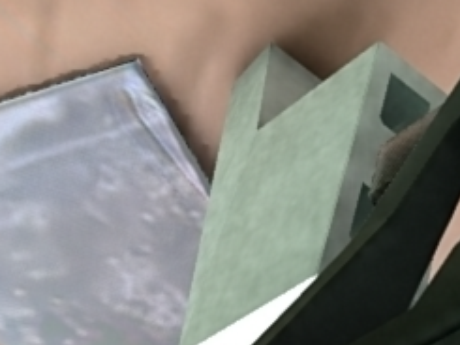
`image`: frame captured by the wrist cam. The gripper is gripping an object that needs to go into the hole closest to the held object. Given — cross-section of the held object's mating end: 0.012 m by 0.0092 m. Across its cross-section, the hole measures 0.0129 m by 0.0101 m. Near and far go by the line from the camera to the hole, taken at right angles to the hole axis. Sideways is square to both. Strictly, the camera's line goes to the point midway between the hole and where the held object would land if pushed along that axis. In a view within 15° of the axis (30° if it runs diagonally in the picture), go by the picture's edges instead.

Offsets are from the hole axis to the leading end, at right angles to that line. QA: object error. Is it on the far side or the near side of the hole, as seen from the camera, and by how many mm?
Near side, 4 mm
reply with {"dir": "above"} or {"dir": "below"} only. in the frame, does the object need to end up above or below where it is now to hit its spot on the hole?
{"dir": "below"}
